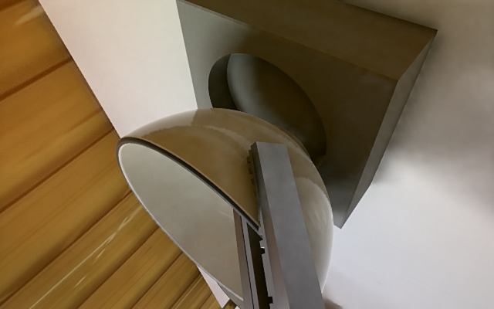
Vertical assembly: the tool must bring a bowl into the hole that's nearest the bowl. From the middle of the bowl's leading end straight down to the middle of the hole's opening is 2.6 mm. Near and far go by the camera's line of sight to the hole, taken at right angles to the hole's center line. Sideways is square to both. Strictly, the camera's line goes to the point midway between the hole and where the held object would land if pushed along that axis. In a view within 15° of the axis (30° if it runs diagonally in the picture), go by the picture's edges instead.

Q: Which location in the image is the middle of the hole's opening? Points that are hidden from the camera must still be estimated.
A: (261, 120)
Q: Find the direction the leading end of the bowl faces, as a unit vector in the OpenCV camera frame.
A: [0.62, -0.62, 0.49]
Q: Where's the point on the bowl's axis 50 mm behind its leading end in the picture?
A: (222, 216)
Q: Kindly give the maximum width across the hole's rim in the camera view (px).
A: 147 px
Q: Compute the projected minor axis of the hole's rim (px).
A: 86 px
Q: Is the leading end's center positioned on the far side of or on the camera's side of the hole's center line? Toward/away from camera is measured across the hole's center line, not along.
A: Far side
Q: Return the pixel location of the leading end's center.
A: (280, 152)
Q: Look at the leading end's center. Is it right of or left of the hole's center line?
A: Right
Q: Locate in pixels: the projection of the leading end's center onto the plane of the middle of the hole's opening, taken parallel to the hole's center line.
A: (283, 149)
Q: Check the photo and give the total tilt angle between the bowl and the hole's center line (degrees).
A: 0 degrees
